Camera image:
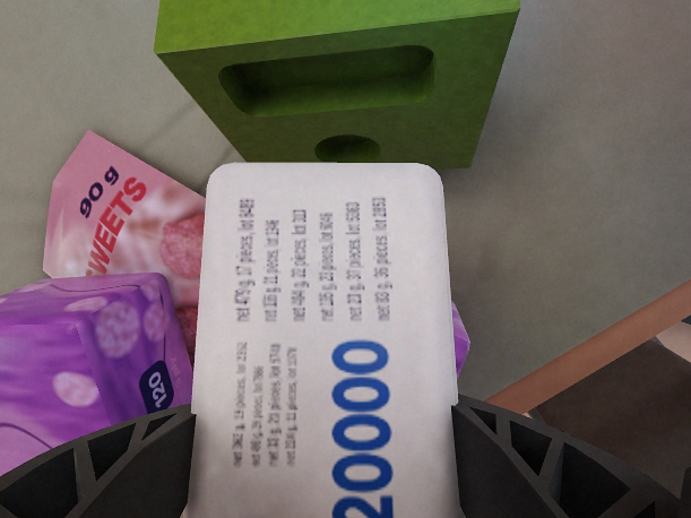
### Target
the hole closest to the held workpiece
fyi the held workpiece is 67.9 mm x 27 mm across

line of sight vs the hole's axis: 54°
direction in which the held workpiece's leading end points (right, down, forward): [-0.01, -0.97, 0.23]

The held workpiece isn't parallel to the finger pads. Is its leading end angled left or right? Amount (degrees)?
0°
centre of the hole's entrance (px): [327, 85]
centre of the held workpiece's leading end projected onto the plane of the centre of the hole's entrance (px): [327, 78]

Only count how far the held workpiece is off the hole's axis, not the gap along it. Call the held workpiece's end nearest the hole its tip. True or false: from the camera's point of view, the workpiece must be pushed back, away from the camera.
True

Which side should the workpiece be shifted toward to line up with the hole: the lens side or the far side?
the far side
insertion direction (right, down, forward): [0.01, -0.97, 0.23]

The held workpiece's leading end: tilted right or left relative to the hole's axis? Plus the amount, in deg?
left, 1°

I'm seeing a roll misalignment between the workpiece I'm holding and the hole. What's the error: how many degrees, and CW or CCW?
11° CW

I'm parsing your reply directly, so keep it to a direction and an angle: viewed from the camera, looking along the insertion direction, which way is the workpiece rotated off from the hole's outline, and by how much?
clockwise 11°
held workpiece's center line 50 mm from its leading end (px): [326, 339]
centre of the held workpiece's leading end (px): [326, 173]
